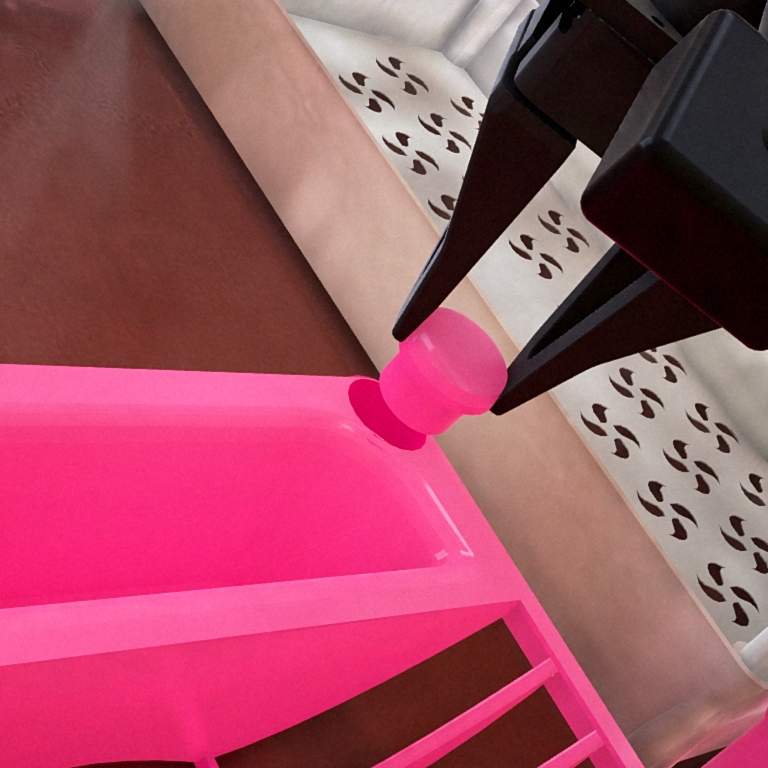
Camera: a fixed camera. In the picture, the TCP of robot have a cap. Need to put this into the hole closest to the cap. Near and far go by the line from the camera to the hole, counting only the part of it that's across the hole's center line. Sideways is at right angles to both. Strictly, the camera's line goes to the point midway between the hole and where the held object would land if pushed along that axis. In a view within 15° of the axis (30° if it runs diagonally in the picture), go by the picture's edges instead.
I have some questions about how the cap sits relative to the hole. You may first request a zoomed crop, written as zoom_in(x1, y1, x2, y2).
zoom_in(270, 260, 510, 500)
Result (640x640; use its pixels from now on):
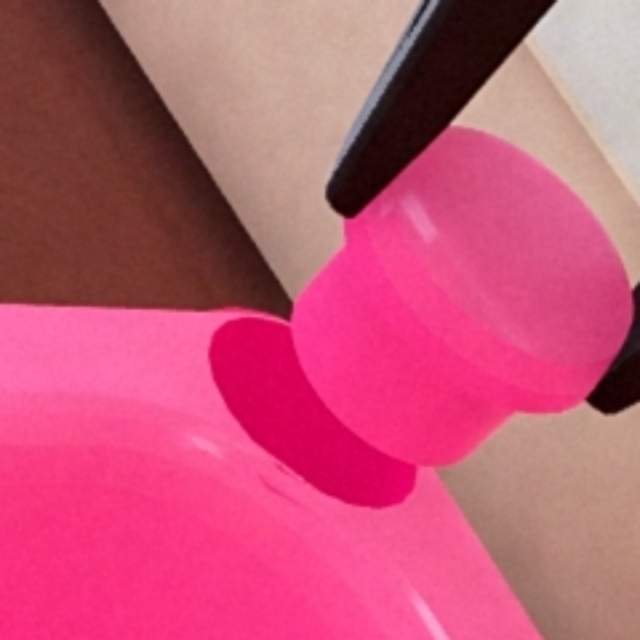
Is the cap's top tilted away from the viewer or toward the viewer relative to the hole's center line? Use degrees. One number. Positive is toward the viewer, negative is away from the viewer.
7
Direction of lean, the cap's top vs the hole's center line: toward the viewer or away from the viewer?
toward
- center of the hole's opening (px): x=312, y=413
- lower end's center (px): x=389, y=370
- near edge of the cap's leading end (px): x=342, y=422
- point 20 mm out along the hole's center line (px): x=435, y=272
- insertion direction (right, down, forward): [-0.57, 0.66, 0.49]
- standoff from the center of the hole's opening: 0.87 cm
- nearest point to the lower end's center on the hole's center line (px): x=365, y=352
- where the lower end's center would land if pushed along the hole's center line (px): x=336, y=430
